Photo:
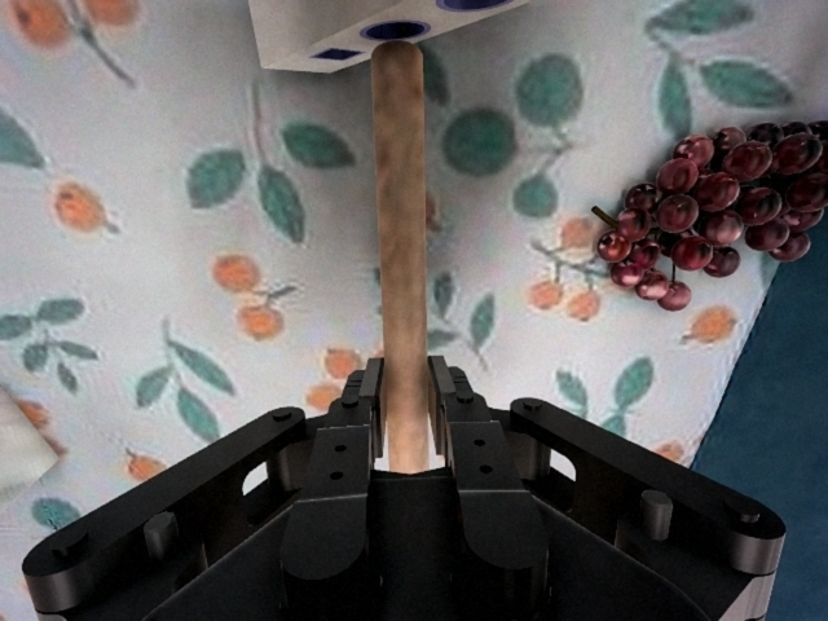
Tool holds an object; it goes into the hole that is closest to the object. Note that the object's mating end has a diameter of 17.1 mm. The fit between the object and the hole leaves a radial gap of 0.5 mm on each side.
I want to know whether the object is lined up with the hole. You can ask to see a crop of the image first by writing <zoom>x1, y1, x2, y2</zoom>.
<zoom>250, 0, 570, 320</zoom>
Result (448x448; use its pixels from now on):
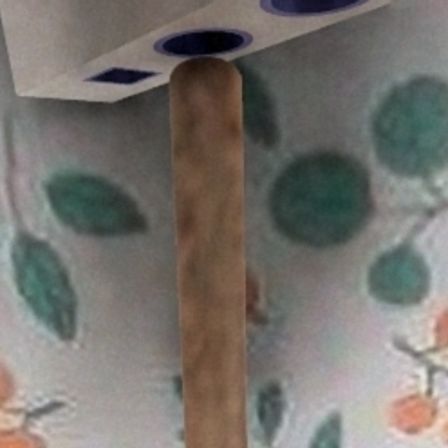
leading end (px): [204, 61]
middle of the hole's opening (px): [203, 44]
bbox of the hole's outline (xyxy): [162, 31, 243, 55]
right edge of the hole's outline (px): [244, 40]
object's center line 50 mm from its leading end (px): [211, 285]
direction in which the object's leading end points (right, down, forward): [-0.02, -0.97, -0.25]
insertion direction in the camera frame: [-0.08, -0.92, -0.38]
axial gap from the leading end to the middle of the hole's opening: 2.1 mm
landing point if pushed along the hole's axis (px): [204, 50]
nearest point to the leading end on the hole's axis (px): [204, 55]
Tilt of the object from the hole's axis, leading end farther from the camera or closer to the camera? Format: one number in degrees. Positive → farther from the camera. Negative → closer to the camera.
+8.3
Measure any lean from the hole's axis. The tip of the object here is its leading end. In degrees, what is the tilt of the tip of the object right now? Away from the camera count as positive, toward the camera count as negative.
+8.3°
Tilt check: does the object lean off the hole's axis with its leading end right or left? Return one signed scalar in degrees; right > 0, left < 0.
+3.1
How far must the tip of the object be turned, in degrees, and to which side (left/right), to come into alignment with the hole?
3.1 degrees, left
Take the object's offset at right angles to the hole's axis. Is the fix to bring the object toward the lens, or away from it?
Toward the lens, 5.6 mm.
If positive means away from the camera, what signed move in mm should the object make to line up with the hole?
-5.6 mm
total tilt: 8.9 degrees
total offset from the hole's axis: 5.6 mm
